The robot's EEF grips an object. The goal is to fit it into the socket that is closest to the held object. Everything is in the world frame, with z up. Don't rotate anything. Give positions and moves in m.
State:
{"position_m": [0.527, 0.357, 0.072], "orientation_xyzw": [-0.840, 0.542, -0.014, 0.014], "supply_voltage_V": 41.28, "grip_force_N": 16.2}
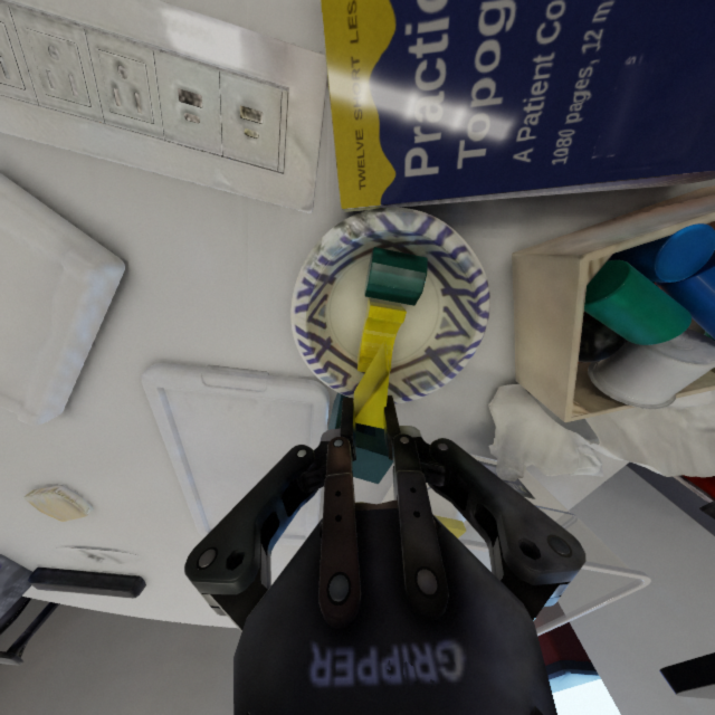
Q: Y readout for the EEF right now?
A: 0.357
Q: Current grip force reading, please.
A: 16.2 N
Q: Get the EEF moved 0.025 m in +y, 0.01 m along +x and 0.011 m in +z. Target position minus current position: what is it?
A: [0.010, 0.025, 0.011]
